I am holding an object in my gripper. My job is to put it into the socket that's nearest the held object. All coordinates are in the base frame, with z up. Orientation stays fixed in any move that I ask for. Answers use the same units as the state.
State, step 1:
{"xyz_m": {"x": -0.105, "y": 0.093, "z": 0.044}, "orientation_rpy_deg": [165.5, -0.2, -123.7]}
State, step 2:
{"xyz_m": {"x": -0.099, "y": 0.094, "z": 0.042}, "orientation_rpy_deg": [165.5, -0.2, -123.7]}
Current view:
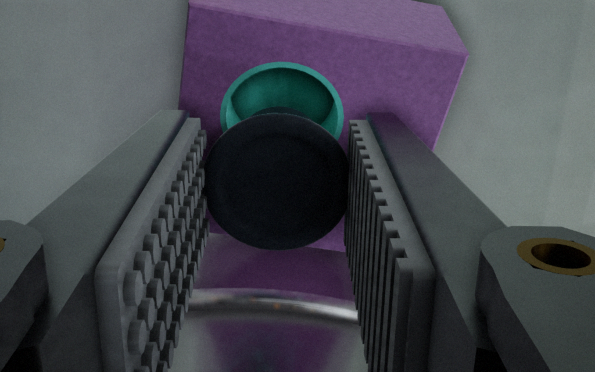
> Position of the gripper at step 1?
{"x": -0.105, "y": 0.093, "z": 0.044}
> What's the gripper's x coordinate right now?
-0.099 m
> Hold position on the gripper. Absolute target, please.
{"x": -0.099, "y": 0.094, "z": 0.042}
